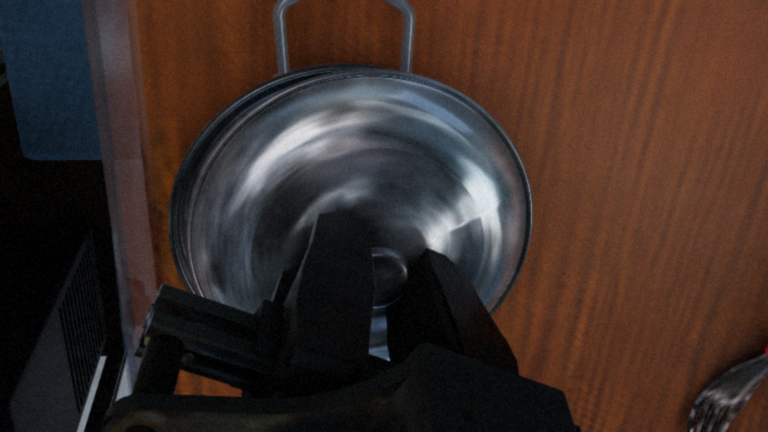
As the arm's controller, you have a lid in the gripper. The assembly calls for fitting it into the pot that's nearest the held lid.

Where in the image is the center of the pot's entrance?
(342, 230)
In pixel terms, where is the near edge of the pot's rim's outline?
(301, 75)
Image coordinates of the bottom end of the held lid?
(361, 237)
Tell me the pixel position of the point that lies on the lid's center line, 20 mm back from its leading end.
(373, 275)
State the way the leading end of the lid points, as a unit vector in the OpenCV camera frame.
[-0.17, -0.44, 0.88]
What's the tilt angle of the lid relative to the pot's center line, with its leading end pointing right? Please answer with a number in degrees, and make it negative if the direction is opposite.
-1
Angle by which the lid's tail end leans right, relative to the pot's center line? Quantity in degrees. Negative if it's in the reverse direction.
+1
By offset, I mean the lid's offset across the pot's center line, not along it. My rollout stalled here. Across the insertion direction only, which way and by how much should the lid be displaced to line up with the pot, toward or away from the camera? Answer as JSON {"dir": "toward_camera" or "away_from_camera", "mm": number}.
{"dir": "away_from_camera", "mm": 4.3}
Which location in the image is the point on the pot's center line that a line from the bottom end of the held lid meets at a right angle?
(348, 254)
